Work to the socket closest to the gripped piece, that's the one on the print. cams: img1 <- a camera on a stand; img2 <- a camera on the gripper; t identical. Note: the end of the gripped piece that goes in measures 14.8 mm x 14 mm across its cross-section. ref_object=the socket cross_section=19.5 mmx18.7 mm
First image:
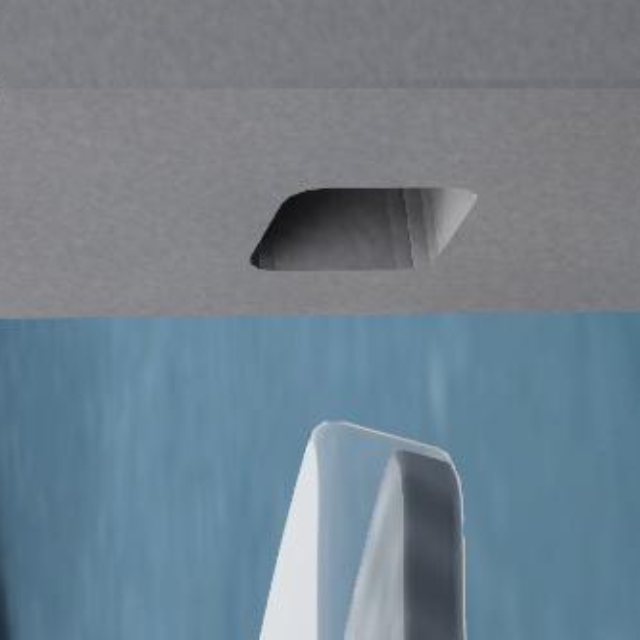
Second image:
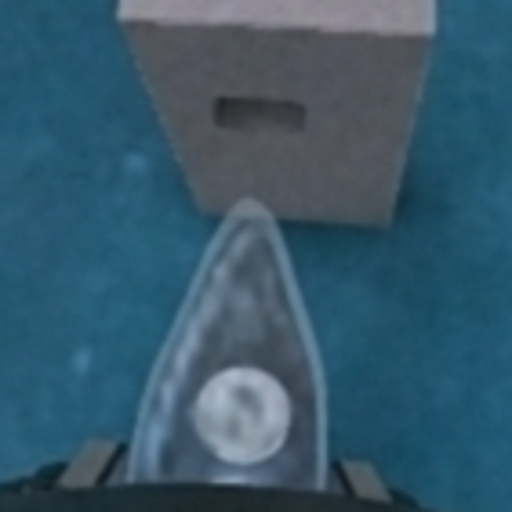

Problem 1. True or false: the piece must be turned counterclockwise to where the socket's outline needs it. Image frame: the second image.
True
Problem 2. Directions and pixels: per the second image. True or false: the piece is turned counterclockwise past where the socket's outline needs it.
False
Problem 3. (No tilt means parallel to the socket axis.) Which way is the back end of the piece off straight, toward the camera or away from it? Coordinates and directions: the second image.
Toward the camera, by 15°.
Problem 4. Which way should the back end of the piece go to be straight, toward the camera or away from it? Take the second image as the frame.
Away from the camera, by 15°.
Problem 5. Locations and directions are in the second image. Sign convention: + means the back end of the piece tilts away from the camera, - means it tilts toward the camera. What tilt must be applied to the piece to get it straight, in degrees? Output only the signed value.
+15
